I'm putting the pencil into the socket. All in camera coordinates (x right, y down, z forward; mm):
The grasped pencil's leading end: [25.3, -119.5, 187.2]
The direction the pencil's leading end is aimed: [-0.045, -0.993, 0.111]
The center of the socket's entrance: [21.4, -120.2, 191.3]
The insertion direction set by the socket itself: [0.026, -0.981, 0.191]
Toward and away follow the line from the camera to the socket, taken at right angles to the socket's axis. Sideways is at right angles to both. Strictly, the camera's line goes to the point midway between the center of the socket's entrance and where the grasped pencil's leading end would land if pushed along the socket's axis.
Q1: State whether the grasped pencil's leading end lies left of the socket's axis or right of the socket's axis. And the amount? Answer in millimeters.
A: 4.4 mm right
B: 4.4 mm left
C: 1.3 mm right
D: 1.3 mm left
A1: A
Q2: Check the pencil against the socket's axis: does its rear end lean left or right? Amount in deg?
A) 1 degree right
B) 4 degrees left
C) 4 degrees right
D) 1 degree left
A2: C
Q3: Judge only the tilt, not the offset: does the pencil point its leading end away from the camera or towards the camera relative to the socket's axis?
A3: towards
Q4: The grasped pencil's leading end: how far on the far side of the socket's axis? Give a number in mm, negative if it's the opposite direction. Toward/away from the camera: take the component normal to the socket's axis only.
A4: -3.5
